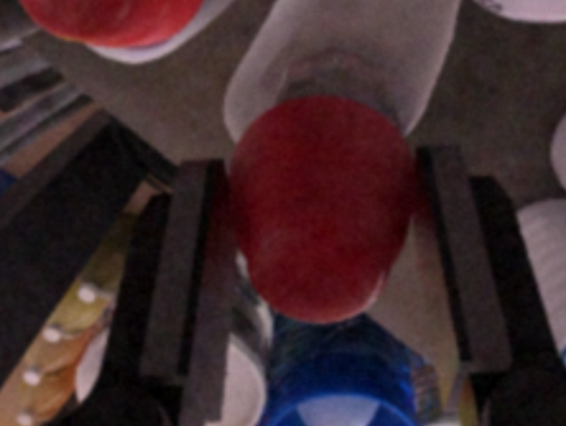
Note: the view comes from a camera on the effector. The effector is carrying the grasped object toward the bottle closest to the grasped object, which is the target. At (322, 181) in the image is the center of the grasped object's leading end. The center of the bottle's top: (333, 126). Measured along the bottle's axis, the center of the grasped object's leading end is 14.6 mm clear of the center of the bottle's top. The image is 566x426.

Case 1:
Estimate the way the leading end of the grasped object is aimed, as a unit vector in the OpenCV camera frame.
[0.05, -0.37, 0.93]
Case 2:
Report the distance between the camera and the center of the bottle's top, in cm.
12.0 cm
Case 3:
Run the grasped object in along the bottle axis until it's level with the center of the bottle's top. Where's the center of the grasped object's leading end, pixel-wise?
(324, 149)
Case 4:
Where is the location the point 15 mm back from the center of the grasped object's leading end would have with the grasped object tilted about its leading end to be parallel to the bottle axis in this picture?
(319, 224)
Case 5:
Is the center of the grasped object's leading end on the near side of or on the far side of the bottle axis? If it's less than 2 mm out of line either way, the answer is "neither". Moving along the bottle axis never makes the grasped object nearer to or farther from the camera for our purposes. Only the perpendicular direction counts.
Far side
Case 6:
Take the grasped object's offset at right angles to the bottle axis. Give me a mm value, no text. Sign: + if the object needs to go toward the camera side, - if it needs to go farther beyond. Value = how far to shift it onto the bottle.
5.2
